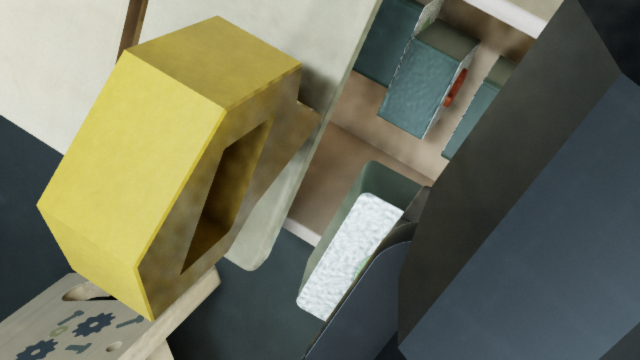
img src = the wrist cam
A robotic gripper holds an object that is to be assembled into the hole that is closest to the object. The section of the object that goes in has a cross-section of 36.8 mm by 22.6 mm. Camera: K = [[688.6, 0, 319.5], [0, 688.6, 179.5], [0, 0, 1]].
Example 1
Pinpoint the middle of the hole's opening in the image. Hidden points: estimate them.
(227, 194)

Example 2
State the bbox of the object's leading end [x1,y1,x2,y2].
[293, 156, 367, 304]

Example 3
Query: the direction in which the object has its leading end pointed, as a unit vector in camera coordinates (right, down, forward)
[-0.89, -0.46, -0.07]

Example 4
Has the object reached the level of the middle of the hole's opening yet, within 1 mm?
No

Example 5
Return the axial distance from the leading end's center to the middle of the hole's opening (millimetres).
26.3

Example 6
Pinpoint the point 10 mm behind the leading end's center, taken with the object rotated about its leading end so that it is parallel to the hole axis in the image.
(364, 249)

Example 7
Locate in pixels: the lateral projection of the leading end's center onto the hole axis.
(316, 248)

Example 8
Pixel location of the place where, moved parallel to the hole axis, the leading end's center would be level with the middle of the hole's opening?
(244, 176)

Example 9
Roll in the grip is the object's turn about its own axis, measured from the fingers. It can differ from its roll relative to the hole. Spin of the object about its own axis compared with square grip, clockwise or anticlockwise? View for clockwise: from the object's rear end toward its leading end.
Clockwise

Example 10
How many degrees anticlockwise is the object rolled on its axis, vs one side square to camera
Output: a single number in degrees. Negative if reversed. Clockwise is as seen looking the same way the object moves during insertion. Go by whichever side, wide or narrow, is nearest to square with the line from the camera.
27

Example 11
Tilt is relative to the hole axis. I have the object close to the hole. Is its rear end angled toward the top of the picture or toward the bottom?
Top

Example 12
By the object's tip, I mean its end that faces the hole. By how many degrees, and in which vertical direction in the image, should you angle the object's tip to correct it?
4° up

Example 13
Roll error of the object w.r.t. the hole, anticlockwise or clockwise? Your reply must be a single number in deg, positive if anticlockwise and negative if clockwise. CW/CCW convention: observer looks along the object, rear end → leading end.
-9

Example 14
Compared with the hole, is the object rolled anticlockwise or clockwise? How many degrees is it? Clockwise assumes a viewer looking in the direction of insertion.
9 degrees clockwise

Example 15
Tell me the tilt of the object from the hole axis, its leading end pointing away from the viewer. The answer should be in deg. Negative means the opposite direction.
-13

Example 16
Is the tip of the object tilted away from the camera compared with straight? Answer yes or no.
no

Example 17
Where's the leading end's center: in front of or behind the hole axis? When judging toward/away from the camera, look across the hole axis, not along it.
Behind

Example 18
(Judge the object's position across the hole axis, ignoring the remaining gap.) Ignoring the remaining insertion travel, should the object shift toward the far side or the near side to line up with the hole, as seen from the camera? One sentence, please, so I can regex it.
It should shift toward the near side.
